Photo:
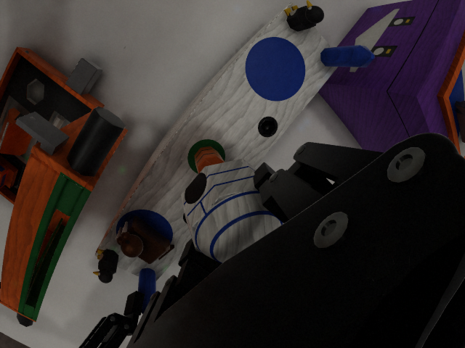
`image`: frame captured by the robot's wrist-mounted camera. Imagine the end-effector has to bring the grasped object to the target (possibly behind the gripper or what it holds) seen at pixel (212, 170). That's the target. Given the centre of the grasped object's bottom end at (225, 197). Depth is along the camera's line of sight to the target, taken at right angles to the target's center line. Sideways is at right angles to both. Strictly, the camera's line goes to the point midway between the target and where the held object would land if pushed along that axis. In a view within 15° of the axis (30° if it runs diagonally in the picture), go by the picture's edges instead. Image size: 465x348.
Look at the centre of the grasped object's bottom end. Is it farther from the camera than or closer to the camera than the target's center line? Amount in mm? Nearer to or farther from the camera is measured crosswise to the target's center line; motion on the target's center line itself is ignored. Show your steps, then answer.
Leading end at (225, 197), target at (212, 170)
Gap along the axis ≈ 28.1 mm
Pushed straight on, it lands at (214, 174)
Its miss has a component of 4.3 px farther from the camera
Scale that way ≈ 1.66 px/mm
Offset = 4.3 / 1.66 = 2.6 mm
Final answer: farther, 2.6 mm

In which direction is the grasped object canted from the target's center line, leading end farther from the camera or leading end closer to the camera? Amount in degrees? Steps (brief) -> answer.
If it were straight, the grasped object would be seen about 31° from end-on
It's seen about 45° from end-on
Its back end leans 45 - 31 = 14° farther from the camera, so its leading end points closer to the camera
Final answer: closer, 14°

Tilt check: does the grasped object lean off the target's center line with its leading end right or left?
left

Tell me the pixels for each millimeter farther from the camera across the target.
1.7

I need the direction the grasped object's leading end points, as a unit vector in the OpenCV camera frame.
[-0.35, -0.55, 0.76]

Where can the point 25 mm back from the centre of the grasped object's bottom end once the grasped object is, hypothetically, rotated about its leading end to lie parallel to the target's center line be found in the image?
(240, 230)

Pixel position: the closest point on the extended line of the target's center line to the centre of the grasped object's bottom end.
(223, 193)
